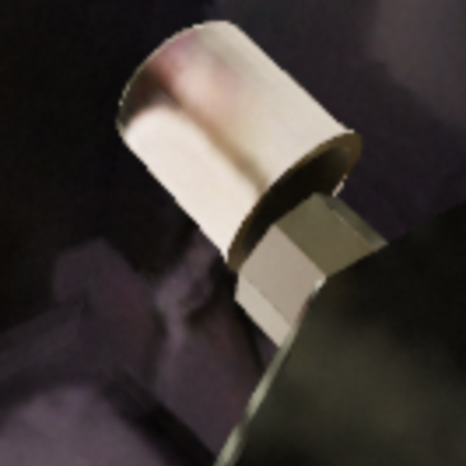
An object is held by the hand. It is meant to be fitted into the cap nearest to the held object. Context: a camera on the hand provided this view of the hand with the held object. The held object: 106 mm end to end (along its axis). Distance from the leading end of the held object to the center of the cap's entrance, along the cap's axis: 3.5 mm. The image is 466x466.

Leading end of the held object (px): (287, 246)
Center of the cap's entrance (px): (297, 202)
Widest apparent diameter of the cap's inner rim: 149 px
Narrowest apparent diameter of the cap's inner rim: 45 px
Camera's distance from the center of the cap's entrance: 11.3 cm
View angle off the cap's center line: 73°
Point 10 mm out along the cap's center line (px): (352, 258)
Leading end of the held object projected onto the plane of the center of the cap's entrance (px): (268, 226)
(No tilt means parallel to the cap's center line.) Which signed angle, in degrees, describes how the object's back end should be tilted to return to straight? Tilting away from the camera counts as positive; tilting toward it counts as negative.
+5°
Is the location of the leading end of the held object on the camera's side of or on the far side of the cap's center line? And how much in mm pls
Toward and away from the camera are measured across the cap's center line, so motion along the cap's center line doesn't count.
Camera's side, 1.7 mm
